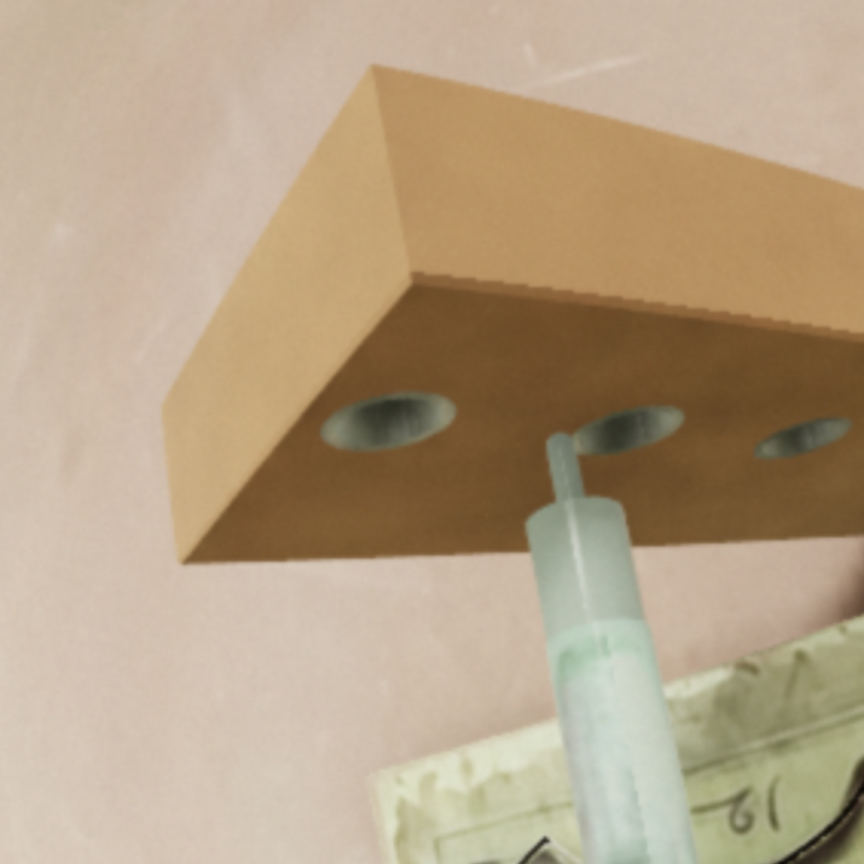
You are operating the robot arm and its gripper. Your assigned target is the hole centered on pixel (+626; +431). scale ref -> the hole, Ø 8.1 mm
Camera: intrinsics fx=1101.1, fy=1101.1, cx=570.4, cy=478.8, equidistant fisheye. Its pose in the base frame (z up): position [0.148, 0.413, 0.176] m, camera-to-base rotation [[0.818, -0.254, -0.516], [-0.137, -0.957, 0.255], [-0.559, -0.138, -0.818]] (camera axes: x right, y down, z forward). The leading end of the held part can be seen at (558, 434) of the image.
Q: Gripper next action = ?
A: Tilt the held part's tail end 2° right and 8° away from the camera, pivoting on its leading end. Shift the held part 5 mm right and 9 mm away from the camera. Then slide it straight in.
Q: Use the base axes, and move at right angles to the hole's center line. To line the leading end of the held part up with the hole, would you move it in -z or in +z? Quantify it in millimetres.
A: 10 mm -z
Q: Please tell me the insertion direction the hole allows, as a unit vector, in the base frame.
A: [-0.11, 0.99, 0.00]
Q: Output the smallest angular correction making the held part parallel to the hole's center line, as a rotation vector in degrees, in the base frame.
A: [8, 1, -2]
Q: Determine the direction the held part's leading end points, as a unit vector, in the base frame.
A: [-0.14, 0.98, -0.14]
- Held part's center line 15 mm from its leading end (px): (593, 618)
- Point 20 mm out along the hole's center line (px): (687, 661)
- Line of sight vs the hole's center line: 70°
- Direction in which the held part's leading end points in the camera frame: [-0.17, -0.88, 0.43]
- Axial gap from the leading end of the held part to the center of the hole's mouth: 2 mm
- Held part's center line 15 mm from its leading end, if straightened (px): (604, 623)
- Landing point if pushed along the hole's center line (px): (552, 411)
